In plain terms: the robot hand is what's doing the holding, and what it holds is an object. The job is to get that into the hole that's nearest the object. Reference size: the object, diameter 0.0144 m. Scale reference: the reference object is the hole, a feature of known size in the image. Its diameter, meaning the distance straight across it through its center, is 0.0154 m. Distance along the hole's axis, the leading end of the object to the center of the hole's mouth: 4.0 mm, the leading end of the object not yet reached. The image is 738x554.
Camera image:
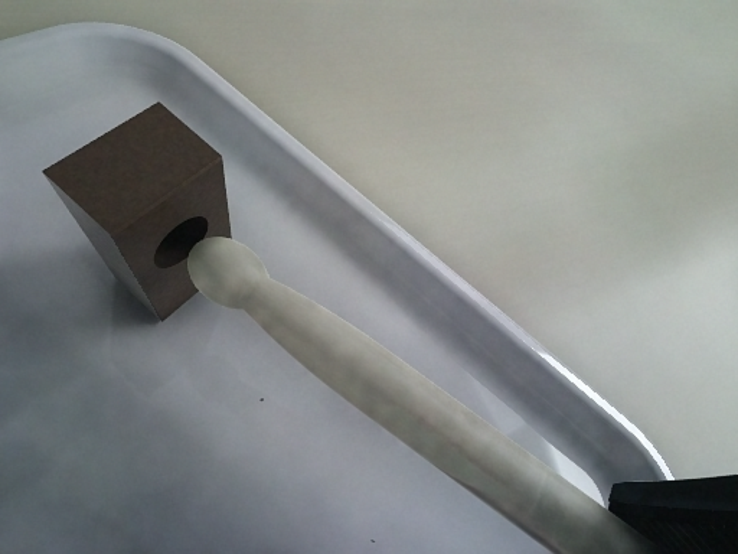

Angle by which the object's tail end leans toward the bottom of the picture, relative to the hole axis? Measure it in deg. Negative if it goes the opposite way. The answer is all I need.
-6
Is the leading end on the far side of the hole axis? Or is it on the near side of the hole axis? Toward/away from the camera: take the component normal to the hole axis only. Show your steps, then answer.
Leading end at (194, 248), hole at (182, 242)
Gap along the axis ≈ 4.0 mm
Pushed straight in, it lands at (182, 236)
Its miss has a component of 4.2 px to the near side
Scale that way ≈ 2.0 px/mm
Offset = 4.2 / 2.0 = 2.1 mm
=> near side
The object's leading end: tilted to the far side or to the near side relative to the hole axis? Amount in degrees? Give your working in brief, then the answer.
If it were straight, the object would be seen about 66° from end-on
It's seen about 68° from end-on
Its tail end leans 68 - 66 = 2° to the far side, so its leading end points to the near side
=> near side, 2 degrees
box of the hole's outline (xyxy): [153, 216, 208, 268]
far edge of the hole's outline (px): (192, 252)
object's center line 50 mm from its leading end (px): (374, 380)
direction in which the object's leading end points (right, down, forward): [-0.81, -0.58, 0.07]
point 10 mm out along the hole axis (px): (213, 270)
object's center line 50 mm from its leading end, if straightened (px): (361, 398)
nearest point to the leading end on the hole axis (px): (194, 253)
